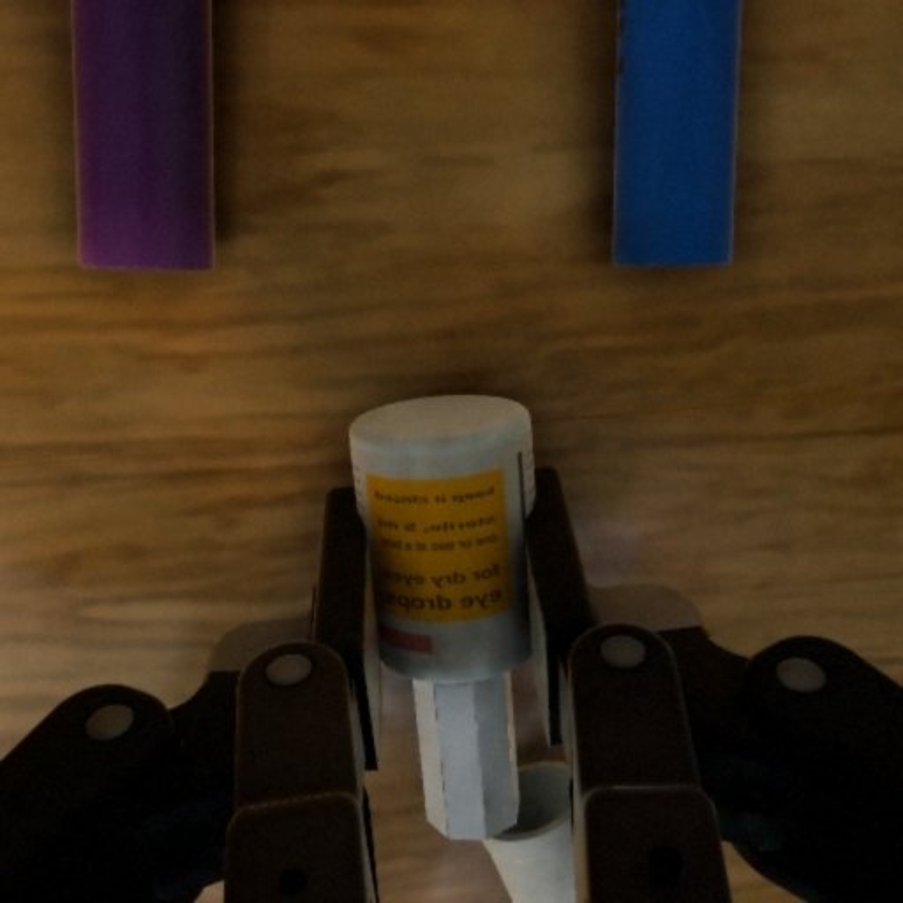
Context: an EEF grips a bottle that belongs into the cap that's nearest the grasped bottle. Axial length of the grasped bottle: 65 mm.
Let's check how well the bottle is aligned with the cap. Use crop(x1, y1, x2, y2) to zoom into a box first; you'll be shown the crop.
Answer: crop(170, 343, 730, 903)
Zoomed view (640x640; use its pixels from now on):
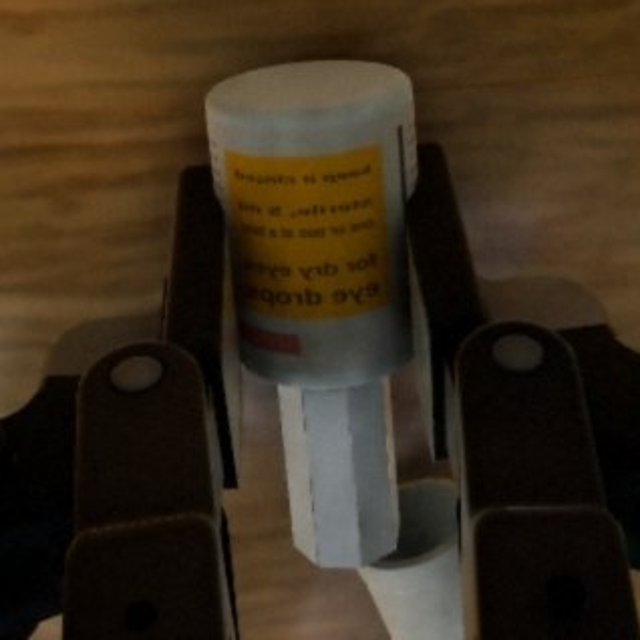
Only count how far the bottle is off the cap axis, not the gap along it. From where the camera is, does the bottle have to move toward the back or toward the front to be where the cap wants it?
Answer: back
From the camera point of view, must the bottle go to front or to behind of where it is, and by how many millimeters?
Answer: To behind, 3.6 mm
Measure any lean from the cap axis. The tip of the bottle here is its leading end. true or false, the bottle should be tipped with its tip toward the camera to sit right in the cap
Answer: true
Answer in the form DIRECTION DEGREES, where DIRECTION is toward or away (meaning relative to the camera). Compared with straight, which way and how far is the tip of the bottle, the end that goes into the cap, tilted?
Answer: away 3
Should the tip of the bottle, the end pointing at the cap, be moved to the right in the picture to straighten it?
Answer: Yes
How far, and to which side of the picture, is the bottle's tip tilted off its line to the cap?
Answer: 15° to the left
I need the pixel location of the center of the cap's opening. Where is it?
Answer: (410, 520)
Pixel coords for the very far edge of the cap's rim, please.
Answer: (397, 490)
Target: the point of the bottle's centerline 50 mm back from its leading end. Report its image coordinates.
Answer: (317, 196)
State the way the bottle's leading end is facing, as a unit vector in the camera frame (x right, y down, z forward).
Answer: [0.08, 0.95, 0.29]
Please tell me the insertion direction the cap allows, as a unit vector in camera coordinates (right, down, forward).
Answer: [0.34, 0.90, 0.27]
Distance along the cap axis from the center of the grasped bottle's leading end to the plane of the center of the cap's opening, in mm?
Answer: 4.5 mm
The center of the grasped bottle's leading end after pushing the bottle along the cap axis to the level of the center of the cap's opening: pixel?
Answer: (358, 560)
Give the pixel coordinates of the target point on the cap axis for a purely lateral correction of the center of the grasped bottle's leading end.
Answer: (400, 495)
